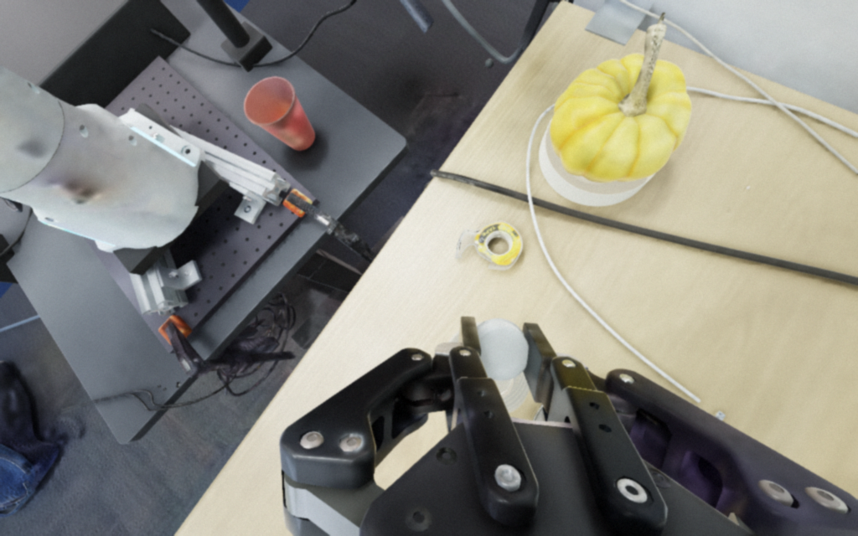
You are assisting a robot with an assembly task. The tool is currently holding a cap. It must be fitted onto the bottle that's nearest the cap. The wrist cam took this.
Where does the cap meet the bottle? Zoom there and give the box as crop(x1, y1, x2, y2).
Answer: crop(430, 280, 600, 450)
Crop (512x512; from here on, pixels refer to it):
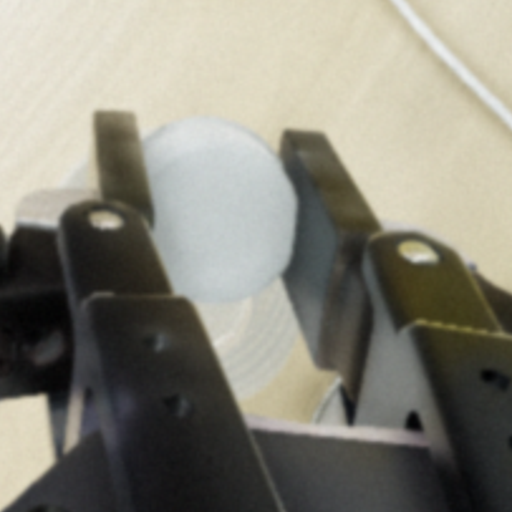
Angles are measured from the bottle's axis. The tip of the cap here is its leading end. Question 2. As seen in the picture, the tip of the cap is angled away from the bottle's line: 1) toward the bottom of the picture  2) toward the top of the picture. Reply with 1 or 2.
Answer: 2
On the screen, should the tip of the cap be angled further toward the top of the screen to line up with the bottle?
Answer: No
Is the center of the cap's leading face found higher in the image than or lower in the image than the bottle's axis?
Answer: higher
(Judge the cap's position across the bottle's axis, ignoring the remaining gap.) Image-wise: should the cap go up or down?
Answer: Down
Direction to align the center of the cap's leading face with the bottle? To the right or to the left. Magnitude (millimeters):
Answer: 4 mm left
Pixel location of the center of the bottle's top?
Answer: (180,288)
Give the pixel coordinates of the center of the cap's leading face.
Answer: (203,200)
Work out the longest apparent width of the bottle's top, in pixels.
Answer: 140
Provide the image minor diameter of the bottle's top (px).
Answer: 131
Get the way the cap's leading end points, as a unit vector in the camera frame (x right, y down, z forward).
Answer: [0.06, -0.05, 1.00]
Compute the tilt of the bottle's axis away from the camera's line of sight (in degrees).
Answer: 8
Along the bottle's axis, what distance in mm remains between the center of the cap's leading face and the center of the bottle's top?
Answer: Can't tell exactly when looking along the axis: about 18 to 39 mm. A look from the side would settle it.
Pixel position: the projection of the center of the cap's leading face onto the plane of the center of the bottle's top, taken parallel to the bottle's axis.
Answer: (195,195)
